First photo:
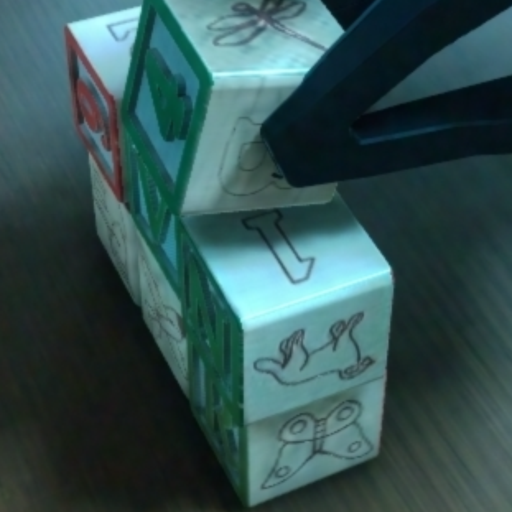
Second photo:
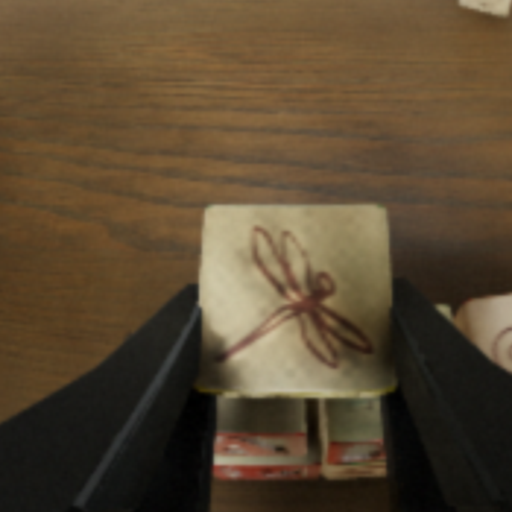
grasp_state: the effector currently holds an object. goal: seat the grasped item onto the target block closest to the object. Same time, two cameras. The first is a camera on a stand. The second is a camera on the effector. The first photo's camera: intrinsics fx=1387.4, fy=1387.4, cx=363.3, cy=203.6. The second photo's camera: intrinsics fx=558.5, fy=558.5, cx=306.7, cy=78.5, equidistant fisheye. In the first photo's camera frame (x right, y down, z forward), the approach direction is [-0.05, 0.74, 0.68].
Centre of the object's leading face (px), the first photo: [223, 162]
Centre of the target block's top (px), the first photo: [284, 242]
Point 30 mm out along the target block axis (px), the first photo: [286, 112]
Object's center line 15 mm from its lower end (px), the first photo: [241, 94]
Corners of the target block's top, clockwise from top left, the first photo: [175, 215], [325, 171], [396, 270], [237, 322]
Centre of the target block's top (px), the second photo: [233, 366]
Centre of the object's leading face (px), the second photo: [299, 325]
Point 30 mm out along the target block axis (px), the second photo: [213, 310]
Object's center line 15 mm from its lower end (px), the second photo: [297, 312]
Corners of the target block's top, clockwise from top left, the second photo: [173, 301], [301, 303], [303, 435], [159, 429]
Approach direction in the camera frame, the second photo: [0.00, 0.74, 0.67]
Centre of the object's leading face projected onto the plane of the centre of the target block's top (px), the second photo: [300, 342]
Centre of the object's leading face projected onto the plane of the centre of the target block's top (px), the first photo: [223, 202]
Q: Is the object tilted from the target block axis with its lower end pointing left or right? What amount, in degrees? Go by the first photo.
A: 13° left
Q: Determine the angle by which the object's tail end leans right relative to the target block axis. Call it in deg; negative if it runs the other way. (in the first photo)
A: 13
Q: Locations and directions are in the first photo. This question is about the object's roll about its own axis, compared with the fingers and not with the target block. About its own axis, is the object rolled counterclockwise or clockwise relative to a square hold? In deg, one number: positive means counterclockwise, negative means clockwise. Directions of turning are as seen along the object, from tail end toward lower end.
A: -1
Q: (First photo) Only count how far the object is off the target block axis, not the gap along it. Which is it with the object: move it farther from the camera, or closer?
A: Move it closer to the camera, 10.7 mm.
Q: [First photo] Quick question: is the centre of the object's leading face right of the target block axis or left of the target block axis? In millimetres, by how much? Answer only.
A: 10.9 mm left
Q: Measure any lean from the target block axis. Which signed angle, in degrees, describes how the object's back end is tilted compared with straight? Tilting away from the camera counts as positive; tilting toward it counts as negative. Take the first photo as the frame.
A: +5°
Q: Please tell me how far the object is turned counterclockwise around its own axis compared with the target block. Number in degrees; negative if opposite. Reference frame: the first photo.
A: -1
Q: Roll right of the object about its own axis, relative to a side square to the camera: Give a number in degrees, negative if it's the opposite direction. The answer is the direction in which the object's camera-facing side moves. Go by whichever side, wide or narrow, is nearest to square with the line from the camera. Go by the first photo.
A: 31
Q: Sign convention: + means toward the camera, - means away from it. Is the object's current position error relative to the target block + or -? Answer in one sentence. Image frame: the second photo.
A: The error is -.
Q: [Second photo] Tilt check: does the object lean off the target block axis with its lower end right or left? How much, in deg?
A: 4° right
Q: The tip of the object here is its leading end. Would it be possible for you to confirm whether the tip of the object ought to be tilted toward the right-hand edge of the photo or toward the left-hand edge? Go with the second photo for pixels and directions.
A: It ought to be tilted toward the left-hand edge.
